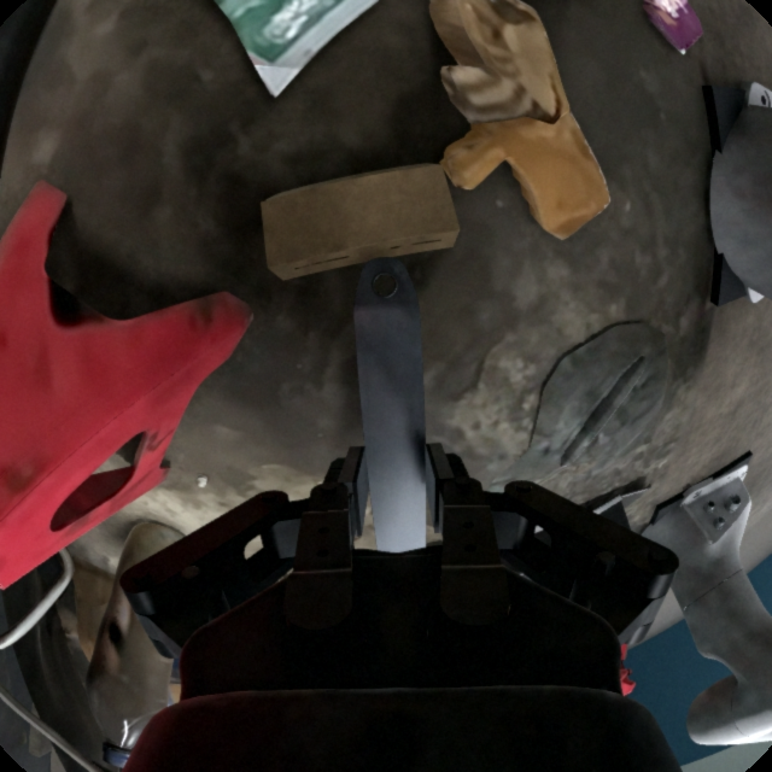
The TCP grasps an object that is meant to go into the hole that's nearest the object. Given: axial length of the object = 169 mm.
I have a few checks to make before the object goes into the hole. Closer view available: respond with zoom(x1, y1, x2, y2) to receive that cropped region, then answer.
zoom(210, 160, 500, 450)
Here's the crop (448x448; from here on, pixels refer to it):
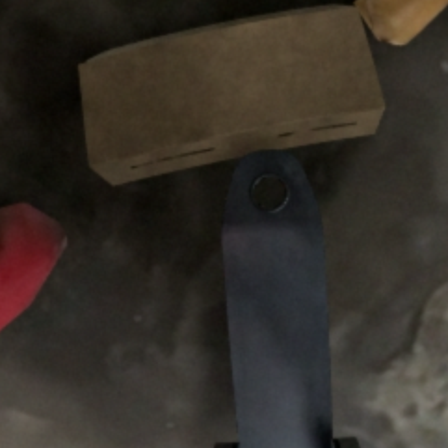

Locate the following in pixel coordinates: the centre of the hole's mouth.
(313, 129)

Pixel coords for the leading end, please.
(266, 149)

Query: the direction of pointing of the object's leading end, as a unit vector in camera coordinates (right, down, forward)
[-0.07, -0.98, -0.20]

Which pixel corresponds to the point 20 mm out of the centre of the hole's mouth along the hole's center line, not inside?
(329, 203)

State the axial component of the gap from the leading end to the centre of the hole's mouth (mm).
3.3 mm

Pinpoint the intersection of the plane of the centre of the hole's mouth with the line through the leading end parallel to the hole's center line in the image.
(264, 137)

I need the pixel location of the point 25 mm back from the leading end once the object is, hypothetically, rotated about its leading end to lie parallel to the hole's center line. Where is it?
(285, 244)

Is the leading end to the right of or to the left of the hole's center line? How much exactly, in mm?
left, 12.8 mm

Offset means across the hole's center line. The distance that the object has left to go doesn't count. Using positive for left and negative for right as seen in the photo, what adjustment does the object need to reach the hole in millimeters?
-12.8 mm

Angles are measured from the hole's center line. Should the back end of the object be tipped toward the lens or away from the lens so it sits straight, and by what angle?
Toward the lens, 10°

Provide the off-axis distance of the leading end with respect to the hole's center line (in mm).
12.9 mm
